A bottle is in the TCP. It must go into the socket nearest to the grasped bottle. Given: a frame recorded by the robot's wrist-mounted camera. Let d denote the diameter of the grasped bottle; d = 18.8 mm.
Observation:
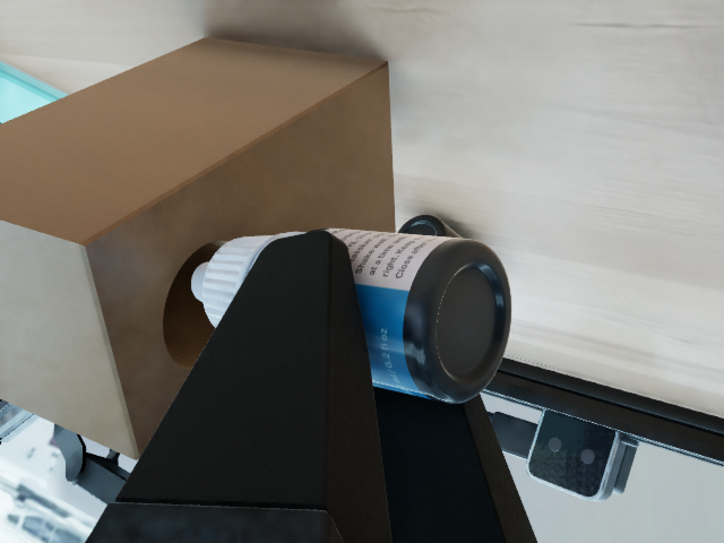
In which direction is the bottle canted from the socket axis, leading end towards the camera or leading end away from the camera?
Away

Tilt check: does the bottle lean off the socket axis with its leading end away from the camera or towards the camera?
Away

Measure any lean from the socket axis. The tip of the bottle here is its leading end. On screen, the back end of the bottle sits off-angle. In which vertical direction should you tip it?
Down

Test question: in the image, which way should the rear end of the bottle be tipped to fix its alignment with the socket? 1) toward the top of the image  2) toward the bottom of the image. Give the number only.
2

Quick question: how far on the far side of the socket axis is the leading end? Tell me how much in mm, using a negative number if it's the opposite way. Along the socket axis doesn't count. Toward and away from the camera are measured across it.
-11

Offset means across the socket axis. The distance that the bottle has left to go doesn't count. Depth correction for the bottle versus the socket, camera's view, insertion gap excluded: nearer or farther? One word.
farther

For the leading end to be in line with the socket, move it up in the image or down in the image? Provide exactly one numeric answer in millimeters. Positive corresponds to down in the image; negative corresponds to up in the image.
3

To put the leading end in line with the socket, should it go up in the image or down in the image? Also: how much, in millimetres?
3 mm down

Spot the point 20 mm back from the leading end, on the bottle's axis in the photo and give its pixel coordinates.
(301, 296)

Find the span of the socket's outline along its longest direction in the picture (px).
134

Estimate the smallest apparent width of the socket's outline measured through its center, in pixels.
81

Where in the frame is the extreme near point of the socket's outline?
(168, 293)

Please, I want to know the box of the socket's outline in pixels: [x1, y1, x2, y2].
[162, 240, 251, 369]

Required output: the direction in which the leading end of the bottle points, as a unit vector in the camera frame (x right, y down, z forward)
[-0.76, -0.09, 0.64]

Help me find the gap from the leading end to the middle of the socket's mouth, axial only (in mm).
6

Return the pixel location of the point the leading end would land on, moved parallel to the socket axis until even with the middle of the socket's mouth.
(175, 272)

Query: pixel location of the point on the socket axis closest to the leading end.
(237, 314)

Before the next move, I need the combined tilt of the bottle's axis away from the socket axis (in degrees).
14
